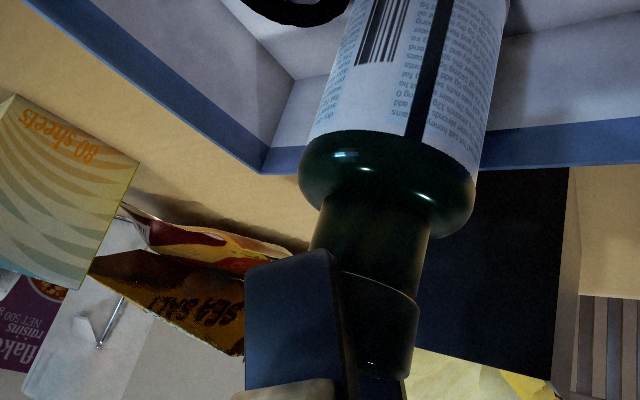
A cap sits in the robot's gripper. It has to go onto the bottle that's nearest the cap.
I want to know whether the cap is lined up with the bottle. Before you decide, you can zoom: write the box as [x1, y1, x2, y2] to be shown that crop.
[210, 120, 470, 380]
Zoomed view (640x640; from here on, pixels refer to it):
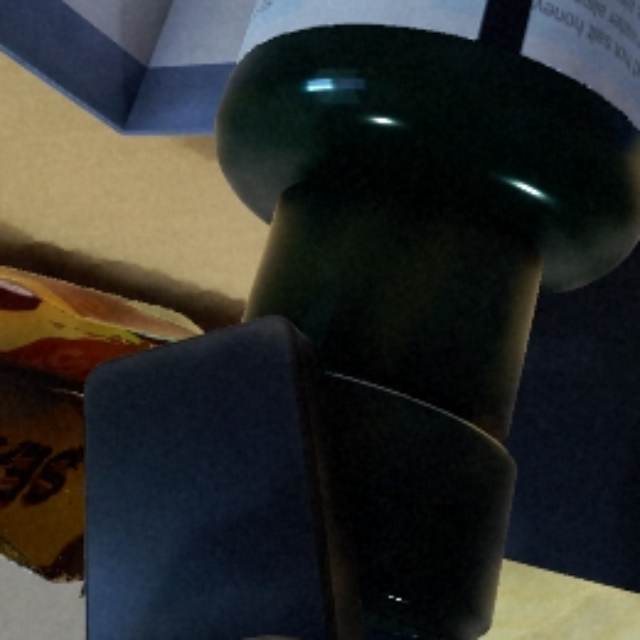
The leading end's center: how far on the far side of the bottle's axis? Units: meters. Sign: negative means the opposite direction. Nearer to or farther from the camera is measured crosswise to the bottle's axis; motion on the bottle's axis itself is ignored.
0.000
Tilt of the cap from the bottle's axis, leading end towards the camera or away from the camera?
Away
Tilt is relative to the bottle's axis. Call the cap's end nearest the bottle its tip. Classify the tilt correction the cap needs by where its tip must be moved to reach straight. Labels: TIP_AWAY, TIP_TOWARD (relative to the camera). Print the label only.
TIP_TOWARD
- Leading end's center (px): (333, 422)
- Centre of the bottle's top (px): (365, 400)
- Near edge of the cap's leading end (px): (343, 373)
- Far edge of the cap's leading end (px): (325, 457)
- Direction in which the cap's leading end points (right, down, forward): [0.27, -0.88, 0.40]
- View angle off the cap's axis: 77 degrees
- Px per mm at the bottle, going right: 9.3
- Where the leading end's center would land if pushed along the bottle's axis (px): (340, 392)
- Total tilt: 4 degrees
